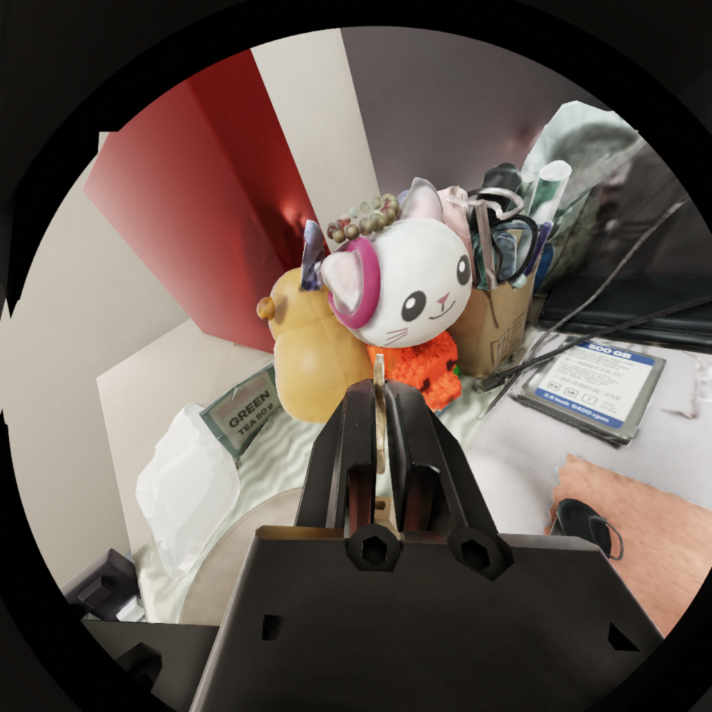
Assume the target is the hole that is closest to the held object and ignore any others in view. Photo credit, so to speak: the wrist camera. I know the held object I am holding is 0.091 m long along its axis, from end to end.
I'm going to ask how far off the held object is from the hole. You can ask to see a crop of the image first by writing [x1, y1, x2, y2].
[330, 440, 430, 540]
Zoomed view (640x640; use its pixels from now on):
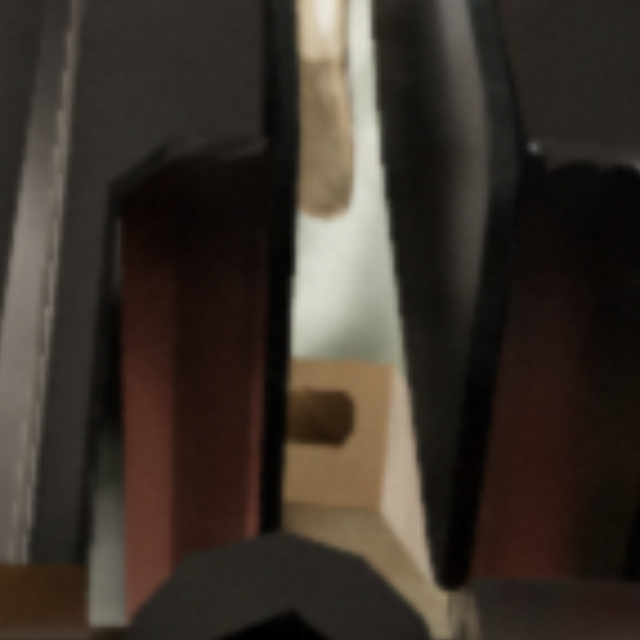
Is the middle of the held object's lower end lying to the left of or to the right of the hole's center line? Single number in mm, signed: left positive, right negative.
-8.7
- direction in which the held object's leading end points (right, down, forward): [0.06, 0.76, 0.65]
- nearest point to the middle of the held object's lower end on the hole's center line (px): [233, 294]
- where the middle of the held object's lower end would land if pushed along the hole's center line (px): [395, 339]
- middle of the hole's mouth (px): [318, 417]
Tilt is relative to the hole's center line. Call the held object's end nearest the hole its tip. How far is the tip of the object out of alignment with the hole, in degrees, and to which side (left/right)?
15 degrees, left
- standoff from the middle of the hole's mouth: 28.6 mm
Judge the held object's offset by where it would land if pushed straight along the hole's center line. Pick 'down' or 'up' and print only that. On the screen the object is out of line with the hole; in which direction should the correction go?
down
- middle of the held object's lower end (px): [321, 210]
